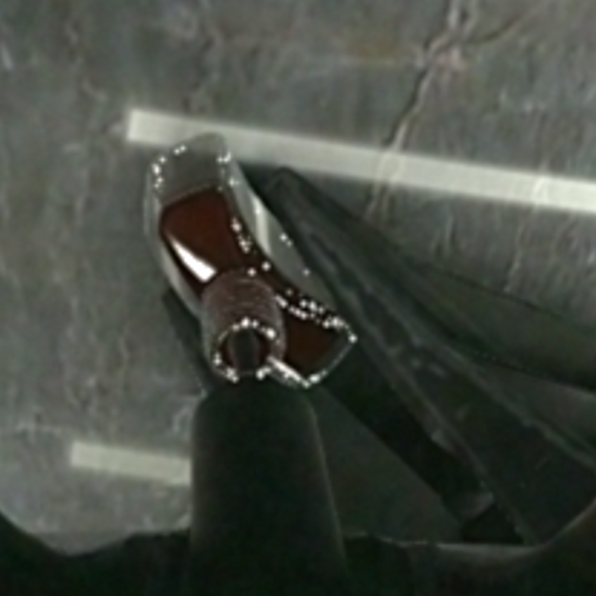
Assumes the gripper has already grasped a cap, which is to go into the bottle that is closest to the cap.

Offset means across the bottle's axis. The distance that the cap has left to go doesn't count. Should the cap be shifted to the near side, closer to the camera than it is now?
No
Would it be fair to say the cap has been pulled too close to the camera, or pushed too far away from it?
pulled
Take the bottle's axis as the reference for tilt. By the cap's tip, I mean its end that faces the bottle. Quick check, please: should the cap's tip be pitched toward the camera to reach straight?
Yes
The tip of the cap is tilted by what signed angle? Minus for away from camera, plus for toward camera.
-4.4°
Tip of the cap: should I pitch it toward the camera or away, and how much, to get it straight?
Toward, 4.4°
